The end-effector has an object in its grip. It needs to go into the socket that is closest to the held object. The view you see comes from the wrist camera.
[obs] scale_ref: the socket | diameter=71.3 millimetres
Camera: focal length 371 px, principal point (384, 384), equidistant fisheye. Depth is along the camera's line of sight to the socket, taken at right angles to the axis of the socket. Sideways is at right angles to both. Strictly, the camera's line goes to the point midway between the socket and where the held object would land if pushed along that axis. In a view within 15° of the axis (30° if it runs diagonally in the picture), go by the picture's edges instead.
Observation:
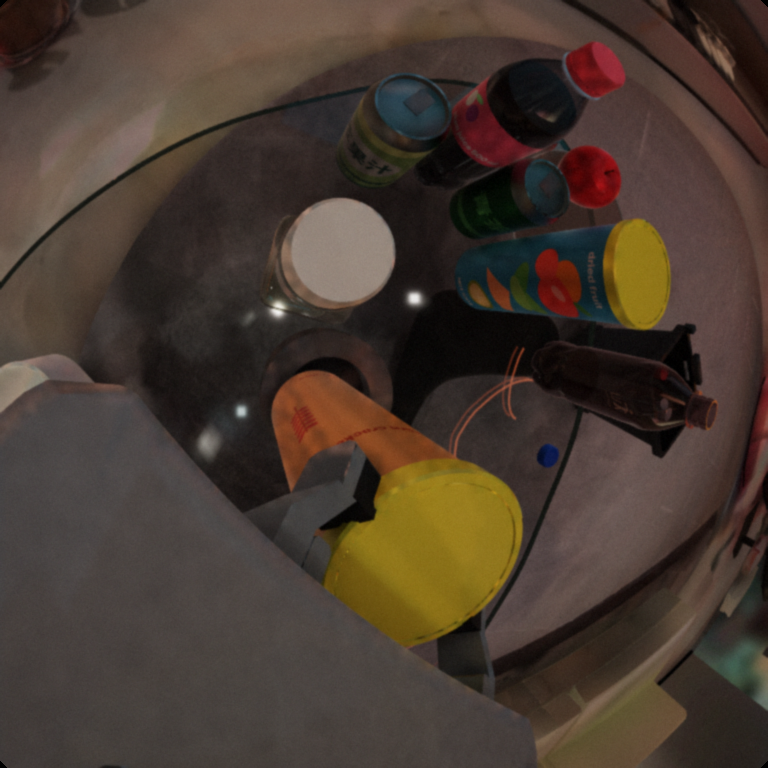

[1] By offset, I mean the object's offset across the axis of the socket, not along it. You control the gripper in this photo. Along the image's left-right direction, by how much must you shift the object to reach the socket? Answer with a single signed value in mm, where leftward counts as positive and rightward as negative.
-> -15.0 mm
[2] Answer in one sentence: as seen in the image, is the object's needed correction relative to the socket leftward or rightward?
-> Its needed correction is rightward.
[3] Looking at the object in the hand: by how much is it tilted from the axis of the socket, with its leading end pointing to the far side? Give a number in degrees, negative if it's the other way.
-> 1
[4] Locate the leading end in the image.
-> (314, 412)
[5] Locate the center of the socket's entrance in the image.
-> (328, 399)
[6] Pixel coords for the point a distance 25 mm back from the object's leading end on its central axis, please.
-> (320, 421)
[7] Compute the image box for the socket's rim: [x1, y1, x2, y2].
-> [285, 356, 370, 440]
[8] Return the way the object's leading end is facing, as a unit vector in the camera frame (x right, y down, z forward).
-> [-0.35, -0.18, 0.92]
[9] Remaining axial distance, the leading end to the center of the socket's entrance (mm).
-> Can't tell exactly from this far: about 0 to 25 mm. A closer look would help.
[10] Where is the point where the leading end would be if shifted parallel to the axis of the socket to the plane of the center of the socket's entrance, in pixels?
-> (312, 408)
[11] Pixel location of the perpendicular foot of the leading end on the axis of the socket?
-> (331, 404)
